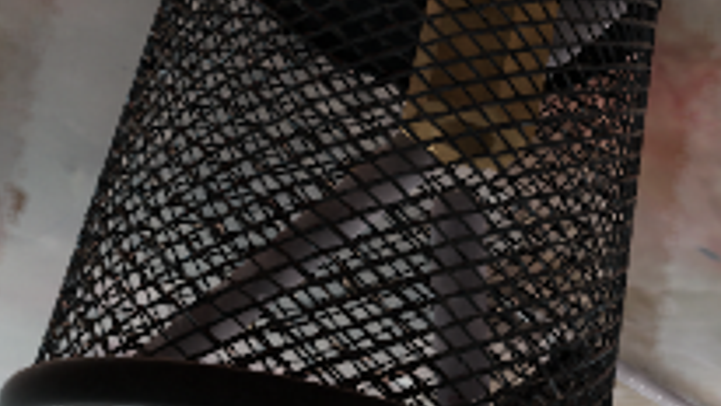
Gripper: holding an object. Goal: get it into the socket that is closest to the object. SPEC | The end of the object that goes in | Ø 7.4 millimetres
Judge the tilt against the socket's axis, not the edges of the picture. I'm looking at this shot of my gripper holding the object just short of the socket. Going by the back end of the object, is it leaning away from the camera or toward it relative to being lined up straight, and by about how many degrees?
Away from the camera, 14.0°

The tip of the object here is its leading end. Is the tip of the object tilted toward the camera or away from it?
toward

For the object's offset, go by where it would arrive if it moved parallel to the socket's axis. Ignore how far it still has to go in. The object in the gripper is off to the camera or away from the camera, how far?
To the camera, 1.8 mm.
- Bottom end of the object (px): (456, 190)
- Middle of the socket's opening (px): (465, 137)
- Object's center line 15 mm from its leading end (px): (460, 302)
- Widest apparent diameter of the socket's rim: 62 px
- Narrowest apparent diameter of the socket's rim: 32 px
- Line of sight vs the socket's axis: 60.3 deg
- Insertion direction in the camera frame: [0.18, -0.95, 0.24]
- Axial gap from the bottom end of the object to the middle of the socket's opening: 8.9 mm
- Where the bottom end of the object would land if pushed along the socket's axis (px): (468, 131)
